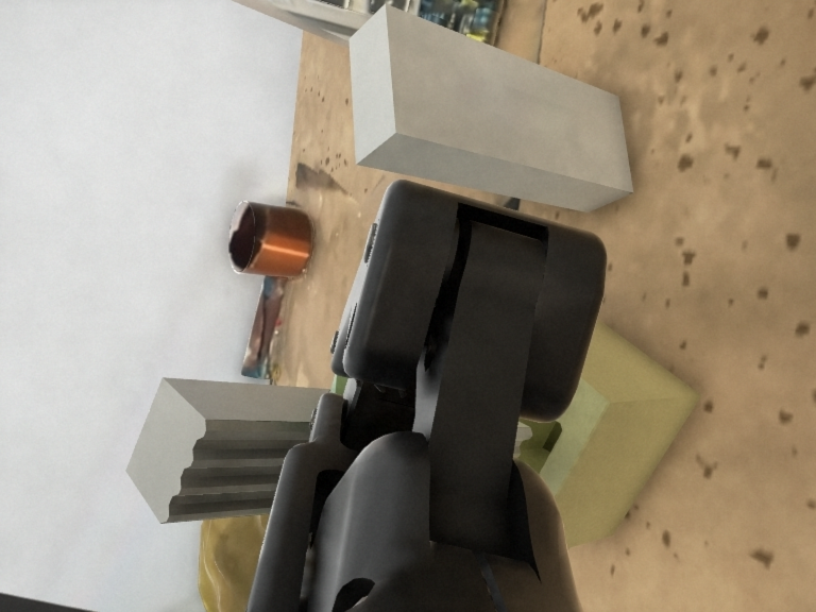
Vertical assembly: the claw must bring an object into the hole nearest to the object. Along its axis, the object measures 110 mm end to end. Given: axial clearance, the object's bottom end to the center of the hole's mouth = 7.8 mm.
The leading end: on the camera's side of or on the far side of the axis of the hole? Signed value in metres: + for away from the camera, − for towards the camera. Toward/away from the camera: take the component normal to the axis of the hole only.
0.0074

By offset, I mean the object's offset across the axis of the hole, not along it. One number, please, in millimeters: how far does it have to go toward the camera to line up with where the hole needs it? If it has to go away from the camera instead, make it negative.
+7.4 mm

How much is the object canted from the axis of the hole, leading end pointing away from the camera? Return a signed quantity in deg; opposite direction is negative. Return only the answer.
8

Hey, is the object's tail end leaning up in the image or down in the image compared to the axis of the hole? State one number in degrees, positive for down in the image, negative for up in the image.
-4

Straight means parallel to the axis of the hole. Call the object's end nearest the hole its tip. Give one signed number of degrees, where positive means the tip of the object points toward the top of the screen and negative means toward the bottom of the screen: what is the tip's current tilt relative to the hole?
-4
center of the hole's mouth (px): (513, 443)
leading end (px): (482, 447)
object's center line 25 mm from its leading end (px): (430, 447)
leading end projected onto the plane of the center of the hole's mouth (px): (498, 445)
